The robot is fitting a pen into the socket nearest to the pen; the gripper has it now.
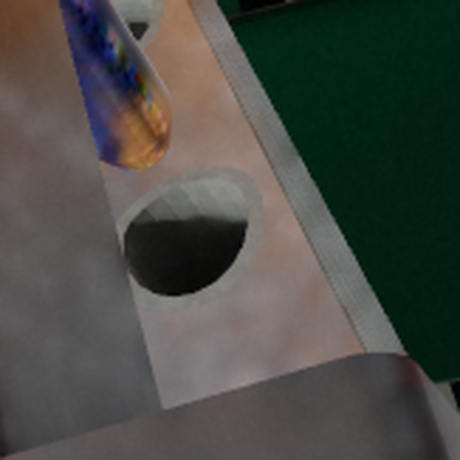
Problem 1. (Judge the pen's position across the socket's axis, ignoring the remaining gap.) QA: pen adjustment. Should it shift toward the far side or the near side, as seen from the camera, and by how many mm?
Far side, 11.9 mm
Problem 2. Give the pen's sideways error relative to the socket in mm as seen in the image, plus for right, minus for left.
+2.2 mm
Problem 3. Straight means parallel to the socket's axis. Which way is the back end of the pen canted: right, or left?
It's canted right.
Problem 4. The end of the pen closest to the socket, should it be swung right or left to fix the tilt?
It should be swung right.
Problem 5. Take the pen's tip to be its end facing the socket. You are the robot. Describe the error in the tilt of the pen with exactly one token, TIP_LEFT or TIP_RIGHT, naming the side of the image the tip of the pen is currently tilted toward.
TIP_LEFT
